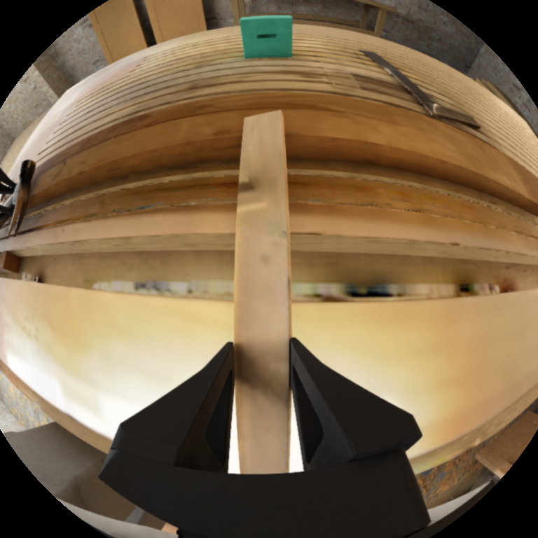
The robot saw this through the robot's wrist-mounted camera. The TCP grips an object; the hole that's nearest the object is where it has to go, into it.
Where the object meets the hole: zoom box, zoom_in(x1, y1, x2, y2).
zoom_in(110, 0, 360, 250)
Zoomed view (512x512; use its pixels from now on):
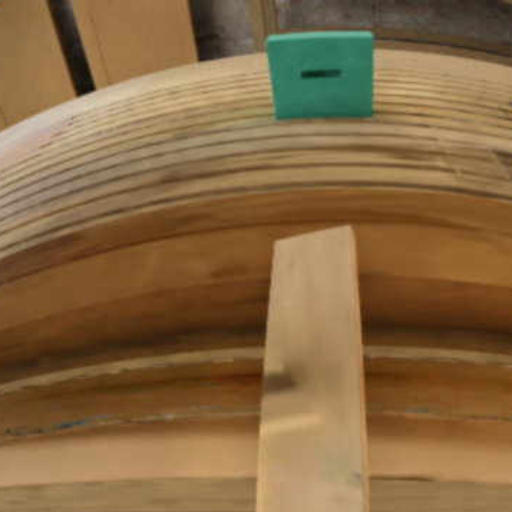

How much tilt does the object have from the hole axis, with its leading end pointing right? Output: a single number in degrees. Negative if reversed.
-1

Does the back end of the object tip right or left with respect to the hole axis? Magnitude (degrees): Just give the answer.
1° right

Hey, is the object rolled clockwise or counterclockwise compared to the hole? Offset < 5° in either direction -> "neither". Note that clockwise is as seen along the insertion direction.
Counterclockwise

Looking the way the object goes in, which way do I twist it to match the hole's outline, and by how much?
Clockwise, 14°

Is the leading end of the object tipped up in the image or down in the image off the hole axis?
Up
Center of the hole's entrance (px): [320, 73]
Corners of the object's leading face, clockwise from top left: [274, 241], [350, 223], [354, 234], [280, 251]
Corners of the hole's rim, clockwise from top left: [300, 71], [340, 69], [341, 76], [301, 78]
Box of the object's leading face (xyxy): [274, 223, 354, 251]
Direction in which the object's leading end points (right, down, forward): [-0.01, -0.98, 0.19]

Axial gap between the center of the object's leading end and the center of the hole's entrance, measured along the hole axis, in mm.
Can't tell exactly when looking along the axis: roughly 232 to 275 mm. A side view would settle it.
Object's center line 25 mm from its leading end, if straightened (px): [312, 276]
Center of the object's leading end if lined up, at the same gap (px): [311, 236]
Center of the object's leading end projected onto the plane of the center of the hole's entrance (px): [322, 74]
